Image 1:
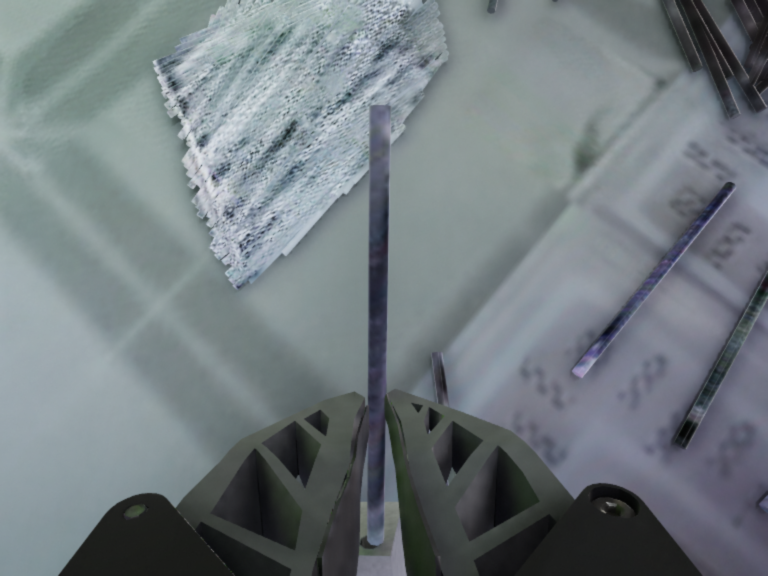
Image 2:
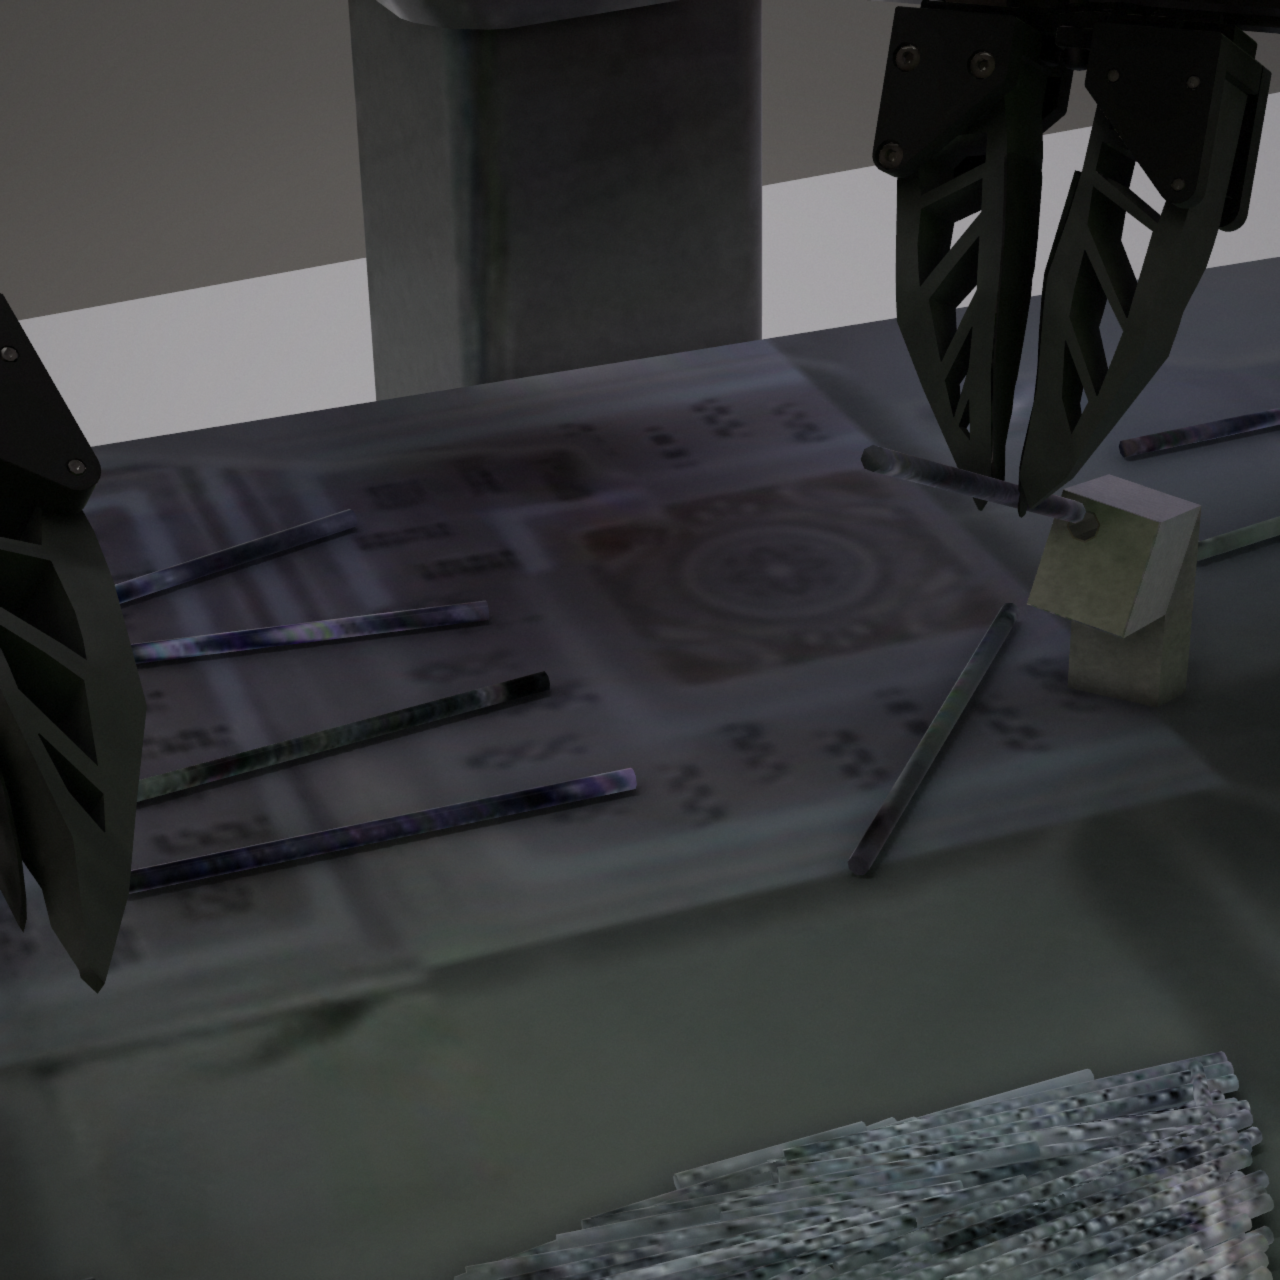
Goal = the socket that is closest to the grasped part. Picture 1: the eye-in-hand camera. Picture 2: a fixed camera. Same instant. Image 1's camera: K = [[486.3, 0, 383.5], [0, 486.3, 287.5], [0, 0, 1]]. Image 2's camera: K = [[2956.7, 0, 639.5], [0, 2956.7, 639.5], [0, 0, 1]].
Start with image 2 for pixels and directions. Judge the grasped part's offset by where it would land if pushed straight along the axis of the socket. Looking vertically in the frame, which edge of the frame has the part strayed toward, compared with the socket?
The top edge
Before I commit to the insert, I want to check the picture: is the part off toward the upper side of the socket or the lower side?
It's off toward the upper side in the picture.
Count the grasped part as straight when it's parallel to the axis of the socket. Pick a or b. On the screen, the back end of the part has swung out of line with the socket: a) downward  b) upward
b
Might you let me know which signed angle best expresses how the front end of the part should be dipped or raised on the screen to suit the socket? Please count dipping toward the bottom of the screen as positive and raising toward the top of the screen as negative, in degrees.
-9°
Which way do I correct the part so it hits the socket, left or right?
right
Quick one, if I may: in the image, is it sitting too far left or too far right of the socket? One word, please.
left
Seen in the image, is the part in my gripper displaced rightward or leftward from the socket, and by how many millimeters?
Leftward, 1 mm
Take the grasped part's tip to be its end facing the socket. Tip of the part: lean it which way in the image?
Left
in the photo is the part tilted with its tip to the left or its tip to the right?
right
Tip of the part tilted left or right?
Right
